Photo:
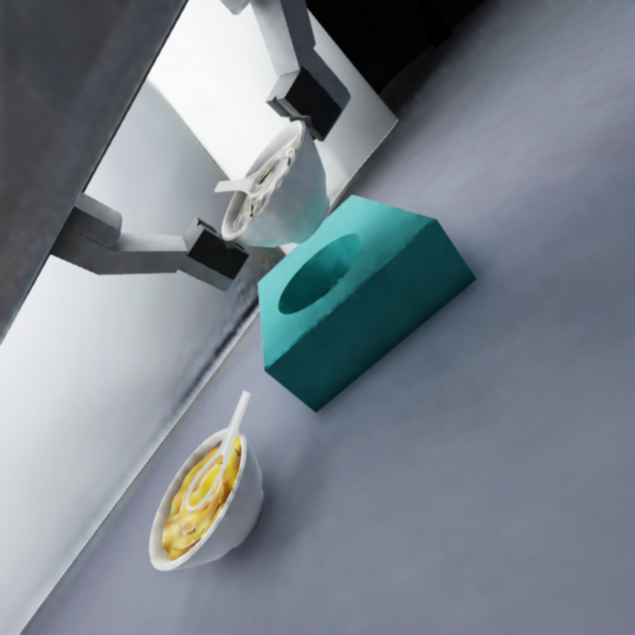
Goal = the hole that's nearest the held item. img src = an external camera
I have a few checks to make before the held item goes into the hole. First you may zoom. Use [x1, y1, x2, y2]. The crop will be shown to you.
[170, 70, 460, 360]
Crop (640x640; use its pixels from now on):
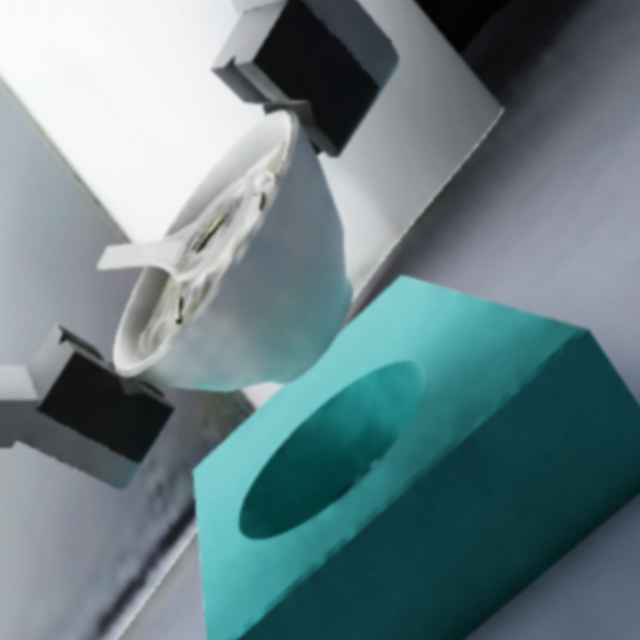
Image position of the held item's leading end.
(309, 330)
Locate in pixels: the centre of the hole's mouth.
(327, 447)
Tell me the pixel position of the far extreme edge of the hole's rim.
(306, 418)
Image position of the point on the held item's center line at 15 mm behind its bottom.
(233, 271)
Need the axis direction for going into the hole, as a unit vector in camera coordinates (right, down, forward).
[0.65, 0.64, 0.41]
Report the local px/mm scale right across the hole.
5.8
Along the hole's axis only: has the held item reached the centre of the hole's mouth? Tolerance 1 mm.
no
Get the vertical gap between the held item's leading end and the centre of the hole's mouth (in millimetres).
18.0 mm
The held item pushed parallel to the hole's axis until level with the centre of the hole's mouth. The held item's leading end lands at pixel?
(380, 412)
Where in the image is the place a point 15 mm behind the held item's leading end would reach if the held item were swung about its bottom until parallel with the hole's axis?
(243, 254)
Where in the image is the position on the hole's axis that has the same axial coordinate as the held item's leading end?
(256, 371)
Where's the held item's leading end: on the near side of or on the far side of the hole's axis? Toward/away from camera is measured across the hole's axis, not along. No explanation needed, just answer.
near side
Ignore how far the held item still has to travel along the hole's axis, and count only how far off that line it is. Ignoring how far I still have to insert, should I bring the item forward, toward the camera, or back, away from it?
I should bring it back.
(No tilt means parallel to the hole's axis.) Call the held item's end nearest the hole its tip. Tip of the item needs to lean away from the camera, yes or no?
No
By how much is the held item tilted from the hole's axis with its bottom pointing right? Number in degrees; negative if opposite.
11
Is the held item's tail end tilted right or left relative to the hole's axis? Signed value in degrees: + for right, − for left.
-11
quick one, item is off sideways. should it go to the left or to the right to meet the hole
to the left
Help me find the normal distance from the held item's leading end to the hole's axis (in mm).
12.0 mm
